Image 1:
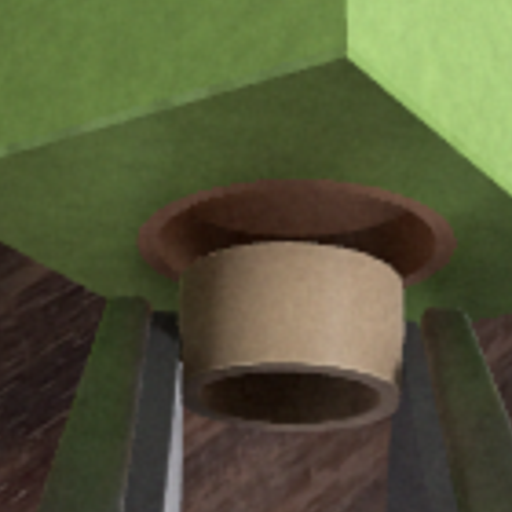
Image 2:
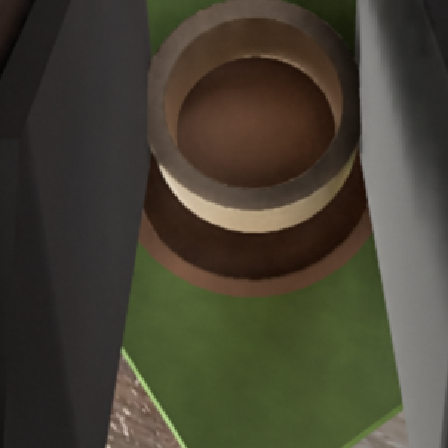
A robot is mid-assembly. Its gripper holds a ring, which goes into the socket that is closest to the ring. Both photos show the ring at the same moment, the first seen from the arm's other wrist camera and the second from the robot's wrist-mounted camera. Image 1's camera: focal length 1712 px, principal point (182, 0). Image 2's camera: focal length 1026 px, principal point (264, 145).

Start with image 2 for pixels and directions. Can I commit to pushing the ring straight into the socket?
Yes. It's lined up and straight, so slide it straight in.
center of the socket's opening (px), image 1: (295, 246)
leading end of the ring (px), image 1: (290, 282)
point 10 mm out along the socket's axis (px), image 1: (296, 350)
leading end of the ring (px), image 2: (255, 133)
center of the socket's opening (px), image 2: (252, 155)
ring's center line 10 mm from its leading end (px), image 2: (253, 104)
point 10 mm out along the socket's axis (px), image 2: (249, 131)
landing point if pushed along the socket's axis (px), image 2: (256, 140)
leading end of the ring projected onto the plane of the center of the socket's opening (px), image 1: (290, 253)

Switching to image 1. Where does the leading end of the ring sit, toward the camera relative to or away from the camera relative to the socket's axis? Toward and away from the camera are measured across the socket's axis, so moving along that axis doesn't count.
away

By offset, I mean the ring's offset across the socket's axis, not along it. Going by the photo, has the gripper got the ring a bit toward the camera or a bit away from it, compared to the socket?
A bit away from the camera, 1.6 mm.

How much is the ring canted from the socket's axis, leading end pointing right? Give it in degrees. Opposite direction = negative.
0.6
